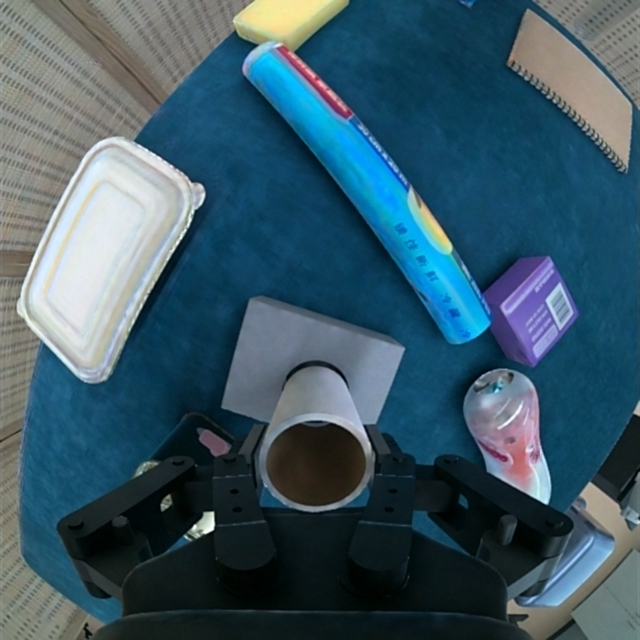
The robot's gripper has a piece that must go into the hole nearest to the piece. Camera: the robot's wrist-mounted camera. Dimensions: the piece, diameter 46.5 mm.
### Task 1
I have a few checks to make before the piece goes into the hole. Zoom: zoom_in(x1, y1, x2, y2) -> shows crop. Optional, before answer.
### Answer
zoom_in(210, 290, 440, 520)
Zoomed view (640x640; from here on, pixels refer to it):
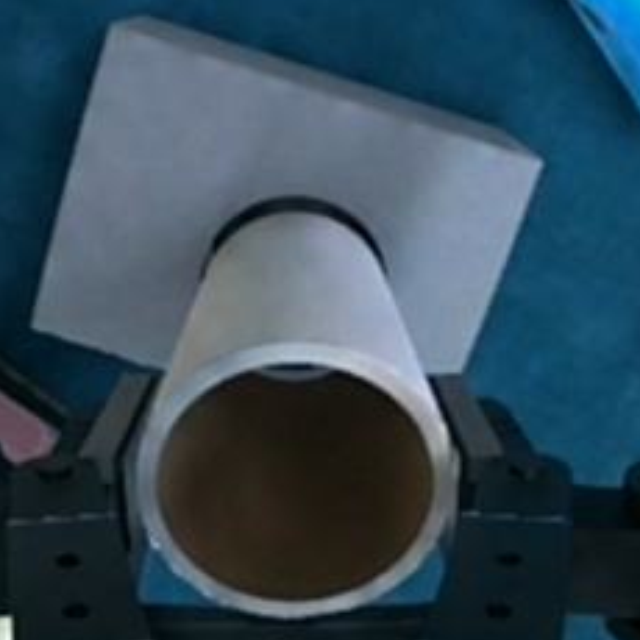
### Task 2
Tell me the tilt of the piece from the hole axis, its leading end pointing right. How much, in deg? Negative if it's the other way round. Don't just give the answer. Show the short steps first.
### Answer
Leading end at x=294, y=304
50 mm back along its center line: x=294, y=376
If it were straight, that would be at x=294, y=397
The difference has a component of 0.1 px left
At about 5.21 px/mm, that's 0.1 / 5.21 = 0.0 mm
Its tail end leans asin(0.0 / 50) = 0° that way
=> 0
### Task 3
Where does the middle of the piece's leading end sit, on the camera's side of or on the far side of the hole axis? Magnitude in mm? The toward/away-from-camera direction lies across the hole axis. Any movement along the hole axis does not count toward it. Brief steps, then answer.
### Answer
Leading end at x=294, y=304, hole at x=293, y=286
Gap along the axis ≈ 4.7 mm
Pushed straight in, it lands at x=294, y=297
Its miss has a component of 11.5 px away from the camera
Scale that way ≈ 3.69 px/mm
Offset = 11.5 / 3.69 = 3.1 mm
=> far side, 3.1 mm
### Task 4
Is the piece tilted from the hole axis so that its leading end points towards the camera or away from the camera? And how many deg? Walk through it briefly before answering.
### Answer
If it were straight, the piece would be seen about 21° from end-on
It's seen about 16° from end-on
Its tail end leans 21 - 16 = 5° towards the camera, so its leading end points away from the camera
=> away, 5°
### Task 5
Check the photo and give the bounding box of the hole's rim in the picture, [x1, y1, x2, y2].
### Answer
[200, 195, 386, 370]
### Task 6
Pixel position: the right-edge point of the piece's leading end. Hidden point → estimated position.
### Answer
x=388, y=303
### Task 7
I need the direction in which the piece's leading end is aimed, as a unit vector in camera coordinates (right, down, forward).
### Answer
[-0.01, -0.03, 1.00]
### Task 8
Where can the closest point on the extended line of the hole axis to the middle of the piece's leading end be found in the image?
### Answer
x=293, y=292
